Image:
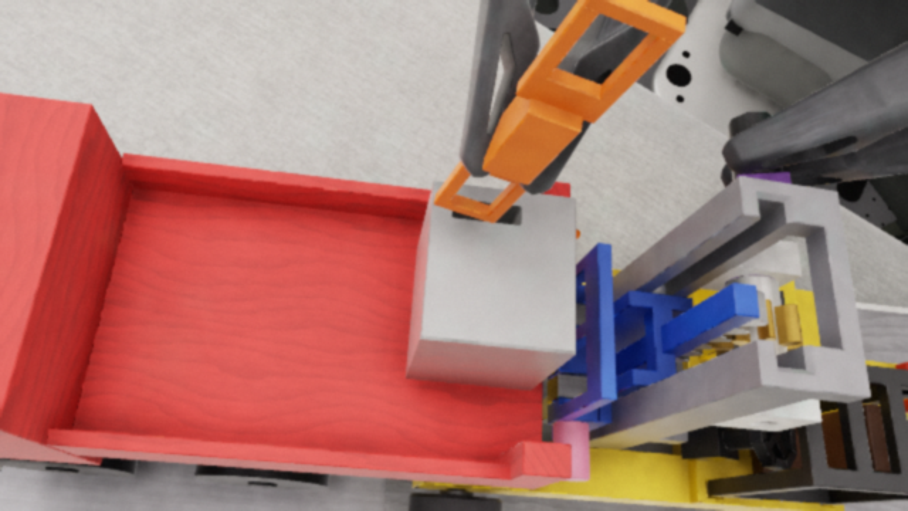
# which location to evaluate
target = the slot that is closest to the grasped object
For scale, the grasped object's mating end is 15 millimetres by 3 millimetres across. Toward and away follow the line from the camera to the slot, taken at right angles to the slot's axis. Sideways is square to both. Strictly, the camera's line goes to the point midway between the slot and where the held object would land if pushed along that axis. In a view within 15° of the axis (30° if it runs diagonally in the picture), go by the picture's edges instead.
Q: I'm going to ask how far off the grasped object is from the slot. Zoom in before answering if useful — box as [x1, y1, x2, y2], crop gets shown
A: [340, 60, 620, 340]
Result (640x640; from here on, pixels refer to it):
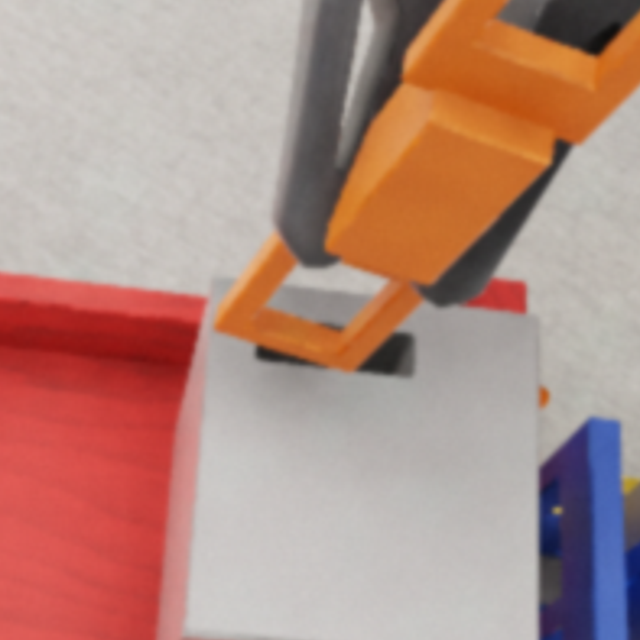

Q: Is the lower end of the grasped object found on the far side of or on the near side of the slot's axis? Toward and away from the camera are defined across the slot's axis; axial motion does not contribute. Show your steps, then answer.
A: Lower end at (285, 340), slot at (335, 347)
Gap along the axis ≈ 9.2 mm
Pushed straight in, it lands at (271, 376)
Its miss has a component of 51.2 px to the near side
Scale that way ≈ 8.49 px/mm
Offset = 51.2 / 8.49 = 6.0 mm
Final answer: Near side

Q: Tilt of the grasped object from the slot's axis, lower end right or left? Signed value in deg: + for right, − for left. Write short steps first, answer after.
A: Lower end at (285, 340)
50 mm back along its center line: (514, 75)
If it were straight, that would be at (388, 52)
The difference has a component of 125.8 px right
At about 13.75 px/mm, that's 125.8 / 13.75 = 9.1 mm
Its top leans asin(9.1 / 50) = 10° that way, so its lower end points left
Final answer: -10

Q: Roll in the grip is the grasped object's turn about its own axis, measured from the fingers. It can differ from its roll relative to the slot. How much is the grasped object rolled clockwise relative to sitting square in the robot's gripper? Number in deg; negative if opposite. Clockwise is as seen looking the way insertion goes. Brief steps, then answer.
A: Across its lower end, its midline runs from (214, 318) to (353, 362)
Square in the fingers, that would run from (214, 319) to (354, 361)
So it's rolled about 1° clockwise
Final answer: 1

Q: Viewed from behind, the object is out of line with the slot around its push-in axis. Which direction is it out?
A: Clockwise

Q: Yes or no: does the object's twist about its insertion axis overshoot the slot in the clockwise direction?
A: Yes
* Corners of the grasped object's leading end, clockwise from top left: (217, 305), (356, 349), (351, 375), (212, 331)
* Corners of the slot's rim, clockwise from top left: (257, 315), (415, 334), (414, 378), (254, 359)
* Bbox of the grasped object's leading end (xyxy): [212, 305, 356, 375]
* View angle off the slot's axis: 27°
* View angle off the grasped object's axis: 31°
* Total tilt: 11°
